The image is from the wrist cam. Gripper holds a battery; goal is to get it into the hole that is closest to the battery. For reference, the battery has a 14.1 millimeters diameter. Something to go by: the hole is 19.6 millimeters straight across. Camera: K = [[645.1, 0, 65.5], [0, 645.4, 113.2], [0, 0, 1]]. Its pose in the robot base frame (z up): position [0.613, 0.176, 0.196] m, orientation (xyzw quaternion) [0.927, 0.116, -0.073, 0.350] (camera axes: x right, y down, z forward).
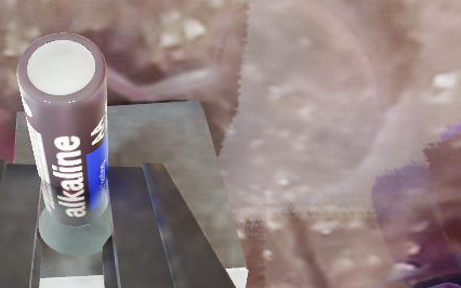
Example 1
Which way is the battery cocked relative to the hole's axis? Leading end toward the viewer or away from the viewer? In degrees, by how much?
Away, 18°
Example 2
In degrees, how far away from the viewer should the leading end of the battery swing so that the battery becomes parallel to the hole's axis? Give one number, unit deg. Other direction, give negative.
-18
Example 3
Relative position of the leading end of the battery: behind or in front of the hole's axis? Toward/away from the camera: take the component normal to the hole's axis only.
In front
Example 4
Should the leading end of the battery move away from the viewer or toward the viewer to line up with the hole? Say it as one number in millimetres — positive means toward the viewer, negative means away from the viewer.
-1.6
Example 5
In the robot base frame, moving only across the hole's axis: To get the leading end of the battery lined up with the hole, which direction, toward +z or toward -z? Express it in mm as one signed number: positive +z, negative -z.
-1.6
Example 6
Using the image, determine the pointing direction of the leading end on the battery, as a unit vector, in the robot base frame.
[0.16, -0.94, -0.31]
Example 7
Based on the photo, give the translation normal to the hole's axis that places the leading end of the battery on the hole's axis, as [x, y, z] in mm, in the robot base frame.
[-0.1, 0.0, -1.6]
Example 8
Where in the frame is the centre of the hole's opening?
(80, 222)
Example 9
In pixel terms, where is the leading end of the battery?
(77, 200)
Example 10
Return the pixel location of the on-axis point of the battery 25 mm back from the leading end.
(70, 145)
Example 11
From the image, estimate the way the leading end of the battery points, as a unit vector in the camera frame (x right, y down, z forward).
[0.06, 0.53, 0.84]
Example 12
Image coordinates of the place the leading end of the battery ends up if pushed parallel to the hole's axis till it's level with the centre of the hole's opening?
(79, 227)
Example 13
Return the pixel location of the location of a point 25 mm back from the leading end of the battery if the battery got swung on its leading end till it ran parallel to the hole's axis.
(69, 113)
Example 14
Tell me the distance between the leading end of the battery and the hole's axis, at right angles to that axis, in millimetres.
1.6 mm
